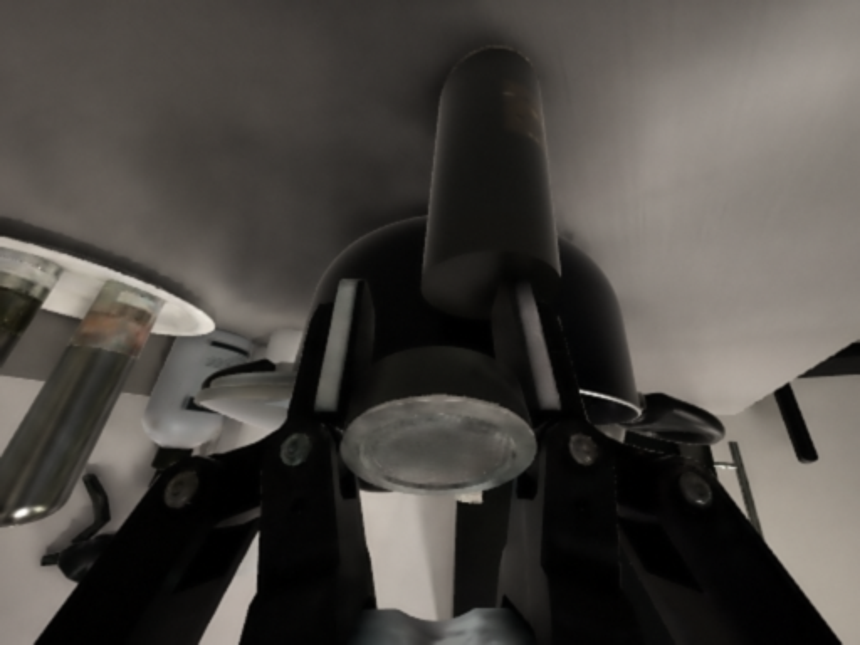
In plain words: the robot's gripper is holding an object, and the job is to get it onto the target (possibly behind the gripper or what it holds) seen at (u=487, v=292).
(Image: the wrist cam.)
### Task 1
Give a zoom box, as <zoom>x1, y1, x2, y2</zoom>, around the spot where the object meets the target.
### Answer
<zoom>260, 130, 710, 580</zoom>
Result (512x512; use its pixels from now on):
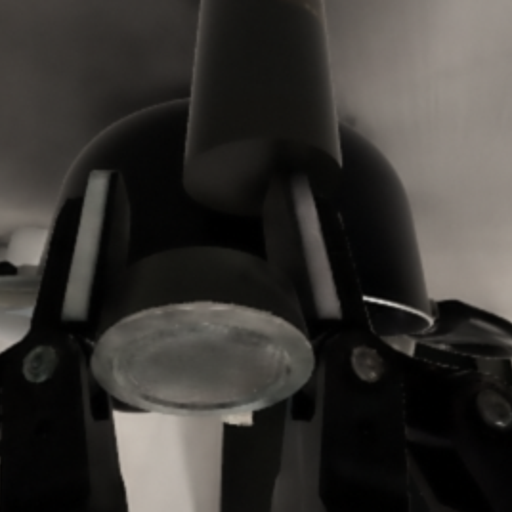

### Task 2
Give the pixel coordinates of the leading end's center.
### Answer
[200, 314]

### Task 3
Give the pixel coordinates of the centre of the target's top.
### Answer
[258, 185]

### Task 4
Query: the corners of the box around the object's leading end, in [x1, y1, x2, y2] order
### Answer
[104, 246, 297, 361]

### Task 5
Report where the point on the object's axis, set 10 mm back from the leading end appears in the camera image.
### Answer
[200, 359]

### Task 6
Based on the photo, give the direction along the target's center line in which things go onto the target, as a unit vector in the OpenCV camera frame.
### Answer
[0.08, -0.92, 0.39]

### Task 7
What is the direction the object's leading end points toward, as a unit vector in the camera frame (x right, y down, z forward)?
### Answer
[0.01, -0.64, 0.77]

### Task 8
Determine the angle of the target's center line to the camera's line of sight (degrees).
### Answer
61

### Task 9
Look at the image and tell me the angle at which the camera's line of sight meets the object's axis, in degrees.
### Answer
55

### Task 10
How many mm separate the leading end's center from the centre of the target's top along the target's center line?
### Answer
34.7 mm

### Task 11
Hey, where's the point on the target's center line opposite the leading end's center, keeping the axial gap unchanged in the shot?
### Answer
[257, 321]

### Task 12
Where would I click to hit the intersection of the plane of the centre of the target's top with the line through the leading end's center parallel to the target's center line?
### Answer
[210, 174]

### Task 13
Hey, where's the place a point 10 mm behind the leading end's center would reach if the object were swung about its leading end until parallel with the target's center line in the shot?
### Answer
[196, 365]

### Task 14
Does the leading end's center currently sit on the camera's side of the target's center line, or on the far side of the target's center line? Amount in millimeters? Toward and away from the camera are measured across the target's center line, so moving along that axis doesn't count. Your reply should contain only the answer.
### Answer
4.8 mm to the camera's side

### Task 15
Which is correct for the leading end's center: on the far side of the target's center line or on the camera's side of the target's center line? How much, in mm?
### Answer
4.8 mm to the camera's side

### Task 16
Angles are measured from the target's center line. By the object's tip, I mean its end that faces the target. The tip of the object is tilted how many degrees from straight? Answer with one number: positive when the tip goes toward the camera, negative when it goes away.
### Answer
-27°

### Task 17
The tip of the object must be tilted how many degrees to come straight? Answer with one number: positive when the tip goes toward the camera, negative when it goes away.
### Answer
+27°

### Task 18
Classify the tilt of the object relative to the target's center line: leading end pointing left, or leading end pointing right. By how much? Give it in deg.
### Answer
6 degrees left

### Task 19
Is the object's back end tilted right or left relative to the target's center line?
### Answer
Right

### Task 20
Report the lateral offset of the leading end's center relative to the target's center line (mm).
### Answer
13.3
